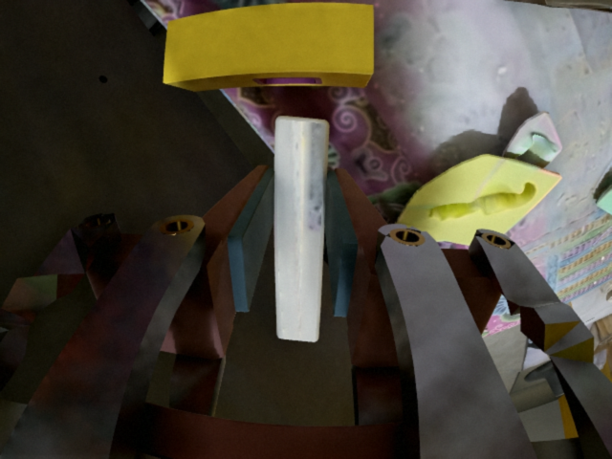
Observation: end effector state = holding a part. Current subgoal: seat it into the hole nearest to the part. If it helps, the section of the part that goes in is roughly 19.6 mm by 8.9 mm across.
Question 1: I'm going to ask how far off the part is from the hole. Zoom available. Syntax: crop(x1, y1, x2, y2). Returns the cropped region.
crop(200, 50, 470, 320)
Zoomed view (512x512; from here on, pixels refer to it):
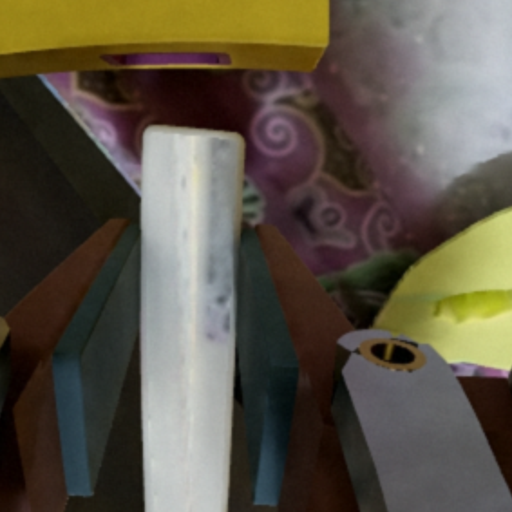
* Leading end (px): (193, 126)
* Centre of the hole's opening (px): (166, 58)
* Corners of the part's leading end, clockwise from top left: (142, 123), (241, 126), (239, 130), (148, 127)
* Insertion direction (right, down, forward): [0.03, -0.95, -0.31]
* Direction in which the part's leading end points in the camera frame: [0.04, -0.95, -0.30]
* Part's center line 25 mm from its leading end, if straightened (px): (189, 251)
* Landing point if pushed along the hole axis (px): (195, 54)
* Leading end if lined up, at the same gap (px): (164, 127)
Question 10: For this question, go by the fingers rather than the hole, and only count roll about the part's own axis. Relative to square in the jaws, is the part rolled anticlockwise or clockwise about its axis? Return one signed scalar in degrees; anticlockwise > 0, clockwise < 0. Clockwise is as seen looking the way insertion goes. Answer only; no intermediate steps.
+1
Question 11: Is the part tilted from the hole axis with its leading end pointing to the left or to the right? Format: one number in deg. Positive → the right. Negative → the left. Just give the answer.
+1
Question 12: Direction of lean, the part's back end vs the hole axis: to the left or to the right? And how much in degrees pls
Left, 1°
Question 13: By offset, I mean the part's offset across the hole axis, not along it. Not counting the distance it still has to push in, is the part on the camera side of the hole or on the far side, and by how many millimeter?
On the camera side, 5 mm.
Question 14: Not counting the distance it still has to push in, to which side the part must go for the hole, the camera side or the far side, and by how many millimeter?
To the far side, 5 mm.
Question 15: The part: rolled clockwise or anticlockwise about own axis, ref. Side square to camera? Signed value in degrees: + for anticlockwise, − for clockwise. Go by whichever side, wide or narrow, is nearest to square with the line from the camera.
+3
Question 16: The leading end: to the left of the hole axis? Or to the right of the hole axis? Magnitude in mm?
Right, 6 mm
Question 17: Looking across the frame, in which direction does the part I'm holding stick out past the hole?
To the right.
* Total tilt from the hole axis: 1°
